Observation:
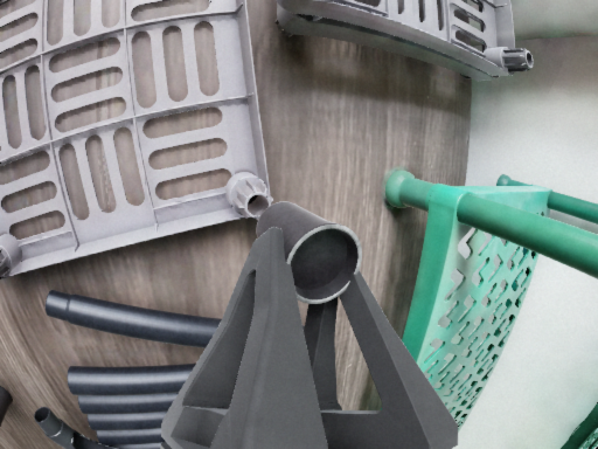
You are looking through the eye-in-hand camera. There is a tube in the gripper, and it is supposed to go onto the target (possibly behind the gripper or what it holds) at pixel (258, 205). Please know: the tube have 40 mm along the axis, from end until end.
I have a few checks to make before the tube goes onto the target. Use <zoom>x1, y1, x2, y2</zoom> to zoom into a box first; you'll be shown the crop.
<zoom>210, 150, 330, 270</zoom>
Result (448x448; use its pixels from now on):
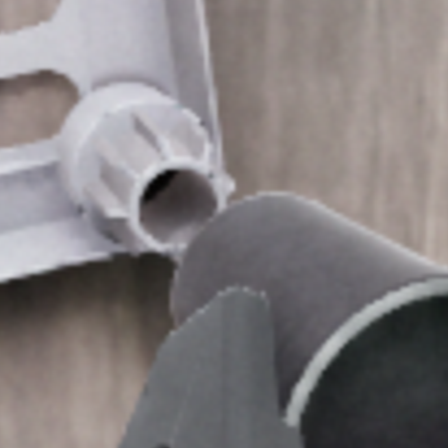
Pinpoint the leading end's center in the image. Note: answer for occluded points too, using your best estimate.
(262, 285)
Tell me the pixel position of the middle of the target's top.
(179, 207)
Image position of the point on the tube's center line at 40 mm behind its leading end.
(431, 435)
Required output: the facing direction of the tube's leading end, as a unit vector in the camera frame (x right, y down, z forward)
[-0.41, -0.31, 0.86]
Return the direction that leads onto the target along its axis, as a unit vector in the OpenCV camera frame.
[-0.36, -0.29, 0.89]
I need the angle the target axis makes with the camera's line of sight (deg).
19.2°
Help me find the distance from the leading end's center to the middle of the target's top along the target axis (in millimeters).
31.7 mm
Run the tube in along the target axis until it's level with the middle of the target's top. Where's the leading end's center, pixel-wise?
(193, 219)
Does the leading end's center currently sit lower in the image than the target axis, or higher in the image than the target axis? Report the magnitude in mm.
lower, 1.9 mm
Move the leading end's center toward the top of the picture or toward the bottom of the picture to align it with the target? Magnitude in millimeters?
up, 1.9 mm
